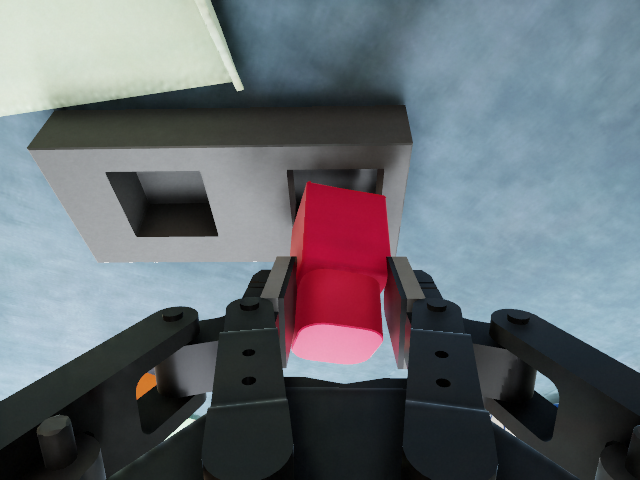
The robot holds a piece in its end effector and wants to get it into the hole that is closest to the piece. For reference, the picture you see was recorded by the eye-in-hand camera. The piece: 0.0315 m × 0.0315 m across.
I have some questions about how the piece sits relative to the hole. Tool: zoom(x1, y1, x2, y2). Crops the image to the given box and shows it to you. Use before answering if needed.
zoom(170, 110, 490, 430)
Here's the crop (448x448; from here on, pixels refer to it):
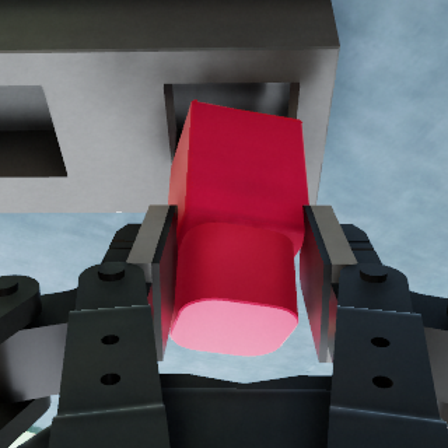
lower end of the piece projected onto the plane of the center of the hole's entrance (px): [233, 136]
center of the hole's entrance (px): [231, 132]
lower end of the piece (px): [233, 146]
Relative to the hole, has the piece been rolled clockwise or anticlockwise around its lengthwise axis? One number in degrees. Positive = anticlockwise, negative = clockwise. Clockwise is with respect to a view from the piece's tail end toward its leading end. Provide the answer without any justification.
-15
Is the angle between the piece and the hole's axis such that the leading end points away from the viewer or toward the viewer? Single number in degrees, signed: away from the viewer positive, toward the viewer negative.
-4
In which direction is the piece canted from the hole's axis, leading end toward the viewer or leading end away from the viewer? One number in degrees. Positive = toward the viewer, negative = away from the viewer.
4
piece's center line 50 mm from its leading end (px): [232, 300]
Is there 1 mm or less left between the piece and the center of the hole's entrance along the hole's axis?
no
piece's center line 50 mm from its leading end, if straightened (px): [235, 293]
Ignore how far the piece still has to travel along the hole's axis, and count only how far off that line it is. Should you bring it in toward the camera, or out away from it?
In toward the camera
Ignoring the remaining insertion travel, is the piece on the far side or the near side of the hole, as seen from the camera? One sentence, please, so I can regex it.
It is on the far side.
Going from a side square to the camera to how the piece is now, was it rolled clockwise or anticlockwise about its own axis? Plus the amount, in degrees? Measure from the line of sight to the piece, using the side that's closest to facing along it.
clockwise, 15°
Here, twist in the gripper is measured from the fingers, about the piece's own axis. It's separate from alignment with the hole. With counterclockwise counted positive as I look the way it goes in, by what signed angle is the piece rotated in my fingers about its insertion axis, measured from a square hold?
-15°
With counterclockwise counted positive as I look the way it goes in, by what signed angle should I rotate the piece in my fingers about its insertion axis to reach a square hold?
15°
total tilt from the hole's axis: 4°
